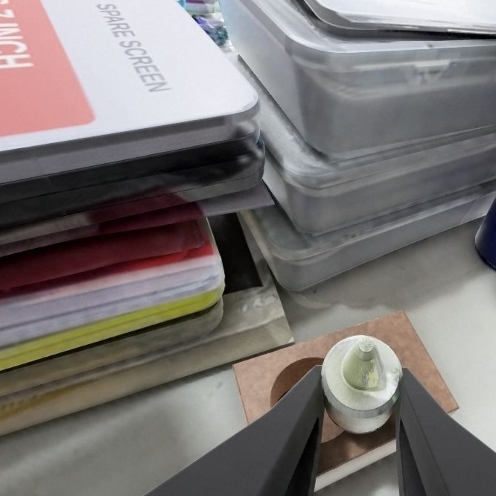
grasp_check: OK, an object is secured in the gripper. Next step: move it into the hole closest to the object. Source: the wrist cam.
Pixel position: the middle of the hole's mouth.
x=314, y=397
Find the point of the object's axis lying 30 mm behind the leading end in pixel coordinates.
x=361, y=358
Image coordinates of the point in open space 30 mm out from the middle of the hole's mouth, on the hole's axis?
x=322, y=357
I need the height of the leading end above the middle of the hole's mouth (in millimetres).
7 mm
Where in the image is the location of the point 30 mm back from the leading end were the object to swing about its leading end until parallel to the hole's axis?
x=378, y=353
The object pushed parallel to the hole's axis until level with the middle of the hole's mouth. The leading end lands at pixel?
x=355, y=403
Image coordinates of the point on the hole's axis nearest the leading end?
x=315, y=389
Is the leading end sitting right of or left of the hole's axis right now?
right
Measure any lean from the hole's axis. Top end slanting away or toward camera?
toward
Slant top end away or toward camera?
away
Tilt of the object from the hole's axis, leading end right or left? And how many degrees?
right, 7°
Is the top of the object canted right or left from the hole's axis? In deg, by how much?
left, 7°
